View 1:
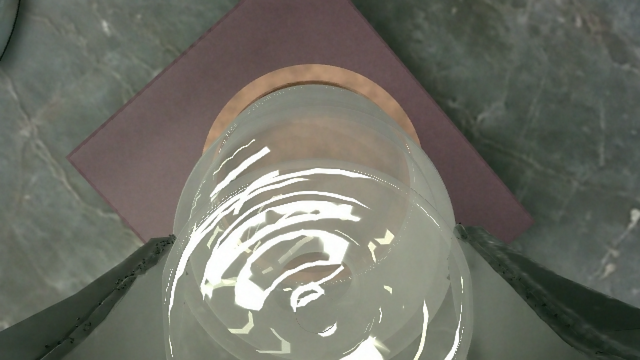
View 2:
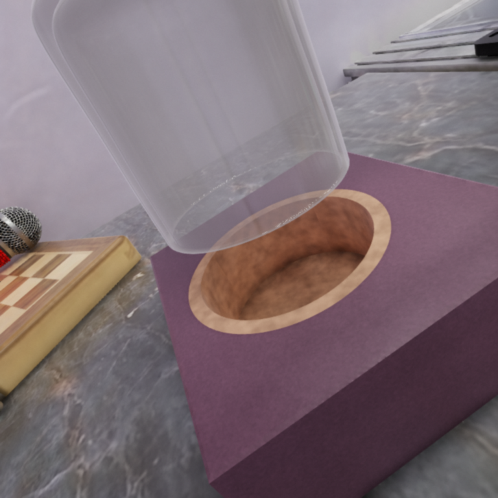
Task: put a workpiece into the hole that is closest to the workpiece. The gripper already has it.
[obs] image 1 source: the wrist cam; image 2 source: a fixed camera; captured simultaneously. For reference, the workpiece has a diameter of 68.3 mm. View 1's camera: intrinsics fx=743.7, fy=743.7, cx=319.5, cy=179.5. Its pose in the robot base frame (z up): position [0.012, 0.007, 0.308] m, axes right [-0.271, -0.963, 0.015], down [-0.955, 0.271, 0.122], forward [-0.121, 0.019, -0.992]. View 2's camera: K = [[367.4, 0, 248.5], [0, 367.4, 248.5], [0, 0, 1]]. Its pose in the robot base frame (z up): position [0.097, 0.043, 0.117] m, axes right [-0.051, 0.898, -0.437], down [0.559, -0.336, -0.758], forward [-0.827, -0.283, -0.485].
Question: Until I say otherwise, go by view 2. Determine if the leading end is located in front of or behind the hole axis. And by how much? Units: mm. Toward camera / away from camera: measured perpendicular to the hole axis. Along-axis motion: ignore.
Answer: Behind, 1 mm
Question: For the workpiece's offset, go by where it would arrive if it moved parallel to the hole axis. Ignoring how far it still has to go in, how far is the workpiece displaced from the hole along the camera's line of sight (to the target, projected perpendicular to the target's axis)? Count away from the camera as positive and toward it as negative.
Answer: +1 mm
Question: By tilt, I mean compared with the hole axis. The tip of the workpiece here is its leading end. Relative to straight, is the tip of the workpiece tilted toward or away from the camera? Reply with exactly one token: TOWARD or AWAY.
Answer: TOWARD
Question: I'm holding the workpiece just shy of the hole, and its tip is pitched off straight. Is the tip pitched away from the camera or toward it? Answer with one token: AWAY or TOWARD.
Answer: TOWARD
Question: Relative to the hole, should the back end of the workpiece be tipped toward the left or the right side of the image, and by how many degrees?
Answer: Toward the left side, 2 degrees
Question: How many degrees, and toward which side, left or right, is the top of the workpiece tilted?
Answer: 2 degrees, right
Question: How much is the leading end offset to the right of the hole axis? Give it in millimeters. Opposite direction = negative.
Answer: 0
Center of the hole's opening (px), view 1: x=312, y=177
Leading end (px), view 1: x=313, y=188
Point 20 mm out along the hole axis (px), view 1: x=313, y=184
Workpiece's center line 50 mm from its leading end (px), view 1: x=314, y=227
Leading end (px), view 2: x=253, y=196
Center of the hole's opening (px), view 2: x=280, y=249
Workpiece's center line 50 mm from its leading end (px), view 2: x=183, y=47
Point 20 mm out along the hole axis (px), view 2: x=258, y=206
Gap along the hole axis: 24 mm
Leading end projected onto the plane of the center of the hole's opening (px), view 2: x=280, y=248
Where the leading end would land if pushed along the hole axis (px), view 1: x=313, y=179
